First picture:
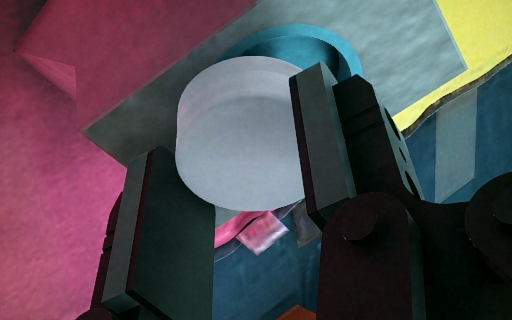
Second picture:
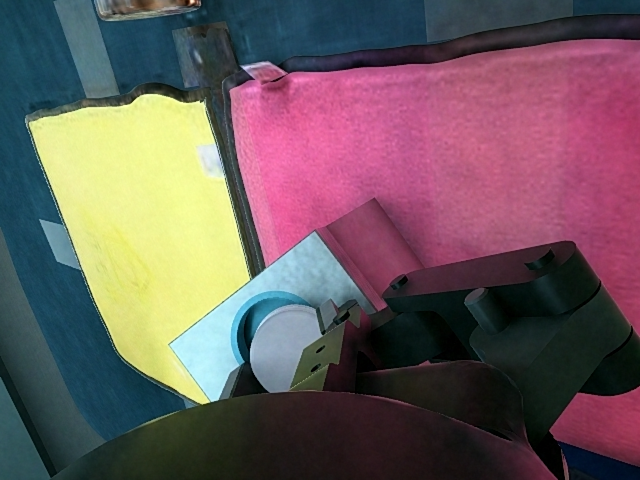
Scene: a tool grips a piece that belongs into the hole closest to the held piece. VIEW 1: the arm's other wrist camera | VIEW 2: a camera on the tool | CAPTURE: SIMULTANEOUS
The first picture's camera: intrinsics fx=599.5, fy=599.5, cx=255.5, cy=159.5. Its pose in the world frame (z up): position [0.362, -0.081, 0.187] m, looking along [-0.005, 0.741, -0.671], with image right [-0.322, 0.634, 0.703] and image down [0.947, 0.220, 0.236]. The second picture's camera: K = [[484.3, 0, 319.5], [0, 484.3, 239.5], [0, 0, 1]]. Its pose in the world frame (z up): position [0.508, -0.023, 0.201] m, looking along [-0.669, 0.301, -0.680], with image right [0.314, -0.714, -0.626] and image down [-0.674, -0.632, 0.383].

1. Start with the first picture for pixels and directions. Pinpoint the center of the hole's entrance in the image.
(282, 99)
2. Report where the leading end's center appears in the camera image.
(252, 115)
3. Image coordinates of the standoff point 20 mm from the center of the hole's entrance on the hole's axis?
(307, 157)
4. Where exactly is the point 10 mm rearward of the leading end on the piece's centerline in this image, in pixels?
(253, 147)
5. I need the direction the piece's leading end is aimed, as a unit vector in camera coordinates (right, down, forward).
[-0.04, -0.73, 0.69]
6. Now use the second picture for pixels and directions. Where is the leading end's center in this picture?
(295, 346)
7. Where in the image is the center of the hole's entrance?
(277, 339)
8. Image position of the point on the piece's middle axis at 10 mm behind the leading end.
(295, 352)
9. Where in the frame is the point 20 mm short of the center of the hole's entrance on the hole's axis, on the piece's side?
(263, 354)
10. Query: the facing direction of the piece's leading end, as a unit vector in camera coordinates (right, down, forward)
[-0.03, 0.00, 1.00]
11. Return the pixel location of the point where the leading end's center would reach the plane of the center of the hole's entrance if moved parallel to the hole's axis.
(298, 342)
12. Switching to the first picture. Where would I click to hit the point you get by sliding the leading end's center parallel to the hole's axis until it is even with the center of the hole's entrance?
(246, 99)
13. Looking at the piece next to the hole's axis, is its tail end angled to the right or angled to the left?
left
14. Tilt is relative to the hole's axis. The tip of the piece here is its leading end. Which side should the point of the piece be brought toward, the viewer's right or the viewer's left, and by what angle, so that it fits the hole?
The viewer's left, 12°
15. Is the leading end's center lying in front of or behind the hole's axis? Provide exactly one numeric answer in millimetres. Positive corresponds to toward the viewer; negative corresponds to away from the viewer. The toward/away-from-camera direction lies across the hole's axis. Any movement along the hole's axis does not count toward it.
+4.1
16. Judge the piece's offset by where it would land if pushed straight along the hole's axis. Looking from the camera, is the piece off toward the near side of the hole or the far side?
Near side
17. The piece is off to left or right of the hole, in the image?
Left
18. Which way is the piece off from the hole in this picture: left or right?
left
